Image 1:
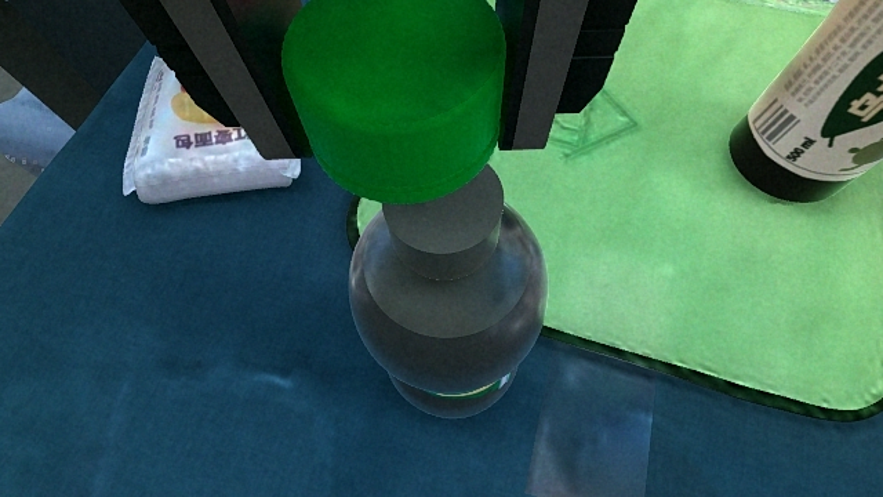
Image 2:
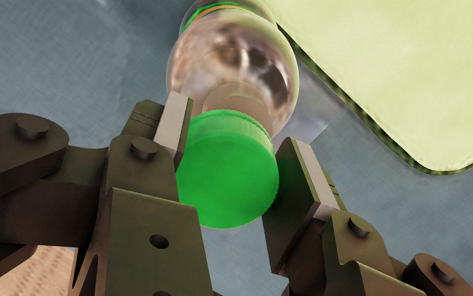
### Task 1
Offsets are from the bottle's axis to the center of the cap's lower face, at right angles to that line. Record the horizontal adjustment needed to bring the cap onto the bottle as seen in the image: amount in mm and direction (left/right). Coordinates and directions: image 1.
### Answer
5 mm right
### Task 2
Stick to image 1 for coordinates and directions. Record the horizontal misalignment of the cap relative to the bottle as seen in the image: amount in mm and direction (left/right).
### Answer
5 mm left
